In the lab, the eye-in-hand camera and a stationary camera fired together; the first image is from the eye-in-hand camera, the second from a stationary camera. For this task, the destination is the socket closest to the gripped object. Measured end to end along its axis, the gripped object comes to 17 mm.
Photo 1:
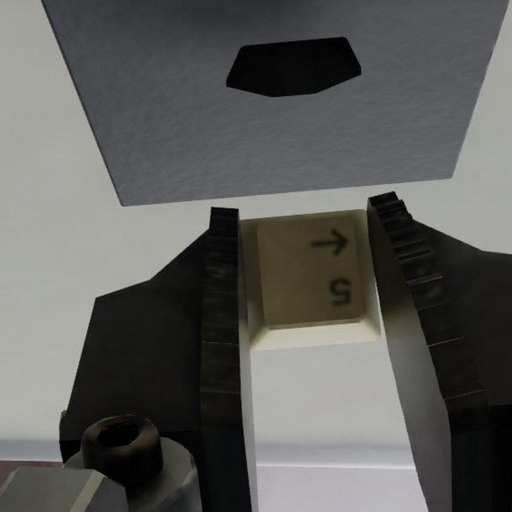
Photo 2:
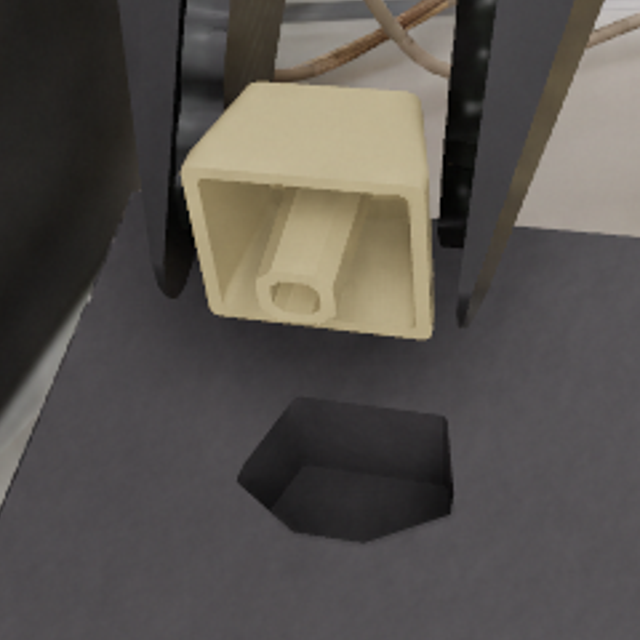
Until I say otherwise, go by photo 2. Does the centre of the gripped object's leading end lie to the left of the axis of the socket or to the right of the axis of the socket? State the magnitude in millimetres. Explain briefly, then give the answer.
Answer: Leading end at (326, 302), socket at (349, 470)
Gap along the axis ≈ 20.5 mm
Pushed straight in, it lands at (341, 463)
Its miss has a component of 7.2 px left
Scale that way ≈ 11.95 px/mm
Offset = 7.2 / 11.95 = 0.6 mm
Answer: Left, 0.6 mm
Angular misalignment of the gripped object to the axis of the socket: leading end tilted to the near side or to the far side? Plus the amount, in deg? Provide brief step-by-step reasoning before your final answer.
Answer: Leading end at (326, 302)
10 mm back along its center line: (316, 214)
If it were straight, that would be at (318, 208)
The difference has a component of 5.6 px to the near side
At about 10.09 px/mm, that's 5.6 / 10.09 = 0.6 mm
Its rear end leans asin(0.6 / 10) = 3° that way, so its leading end points to the far side
Answer: Far side, 3 degrees
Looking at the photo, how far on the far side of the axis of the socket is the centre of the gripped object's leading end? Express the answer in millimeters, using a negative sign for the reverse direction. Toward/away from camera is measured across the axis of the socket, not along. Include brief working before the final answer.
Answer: Photo 2: leading end at (326, 302), socket at (349, 470)
Photo 1: leading end at (301, 210), socket at (293, 69)
Let g be the gap along the axis, d the offset away from photo 2's camera, and s the offset to the right in photo 2
s ≈ -0.6 mm
In photo 2 it looks 13.0 mm out along the axis: 0.6 g + 0.8 d = 13.0
In photo 1 it looks 17.5 mm out along the axis: 0.87 g - 0.48 d - 0.13 s = 17.5
Solving: g = 20.5 mm, d = 0.9 mm
Answer: 0.9
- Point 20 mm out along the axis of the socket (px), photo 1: (307, 207)
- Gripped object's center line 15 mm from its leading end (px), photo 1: (312, 325)
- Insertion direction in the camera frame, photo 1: [-0.07, -0.94, 0.32]
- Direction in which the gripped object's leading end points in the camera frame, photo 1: [-0.08, -0.96, 0.27]
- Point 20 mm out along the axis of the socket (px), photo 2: (336, 314)
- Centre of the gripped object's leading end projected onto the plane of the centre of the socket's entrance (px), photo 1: (287, 67)
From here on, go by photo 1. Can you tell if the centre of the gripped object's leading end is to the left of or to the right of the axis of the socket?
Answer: Left
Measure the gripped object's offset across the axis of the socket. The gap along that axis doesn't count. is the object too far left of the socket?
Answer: yes
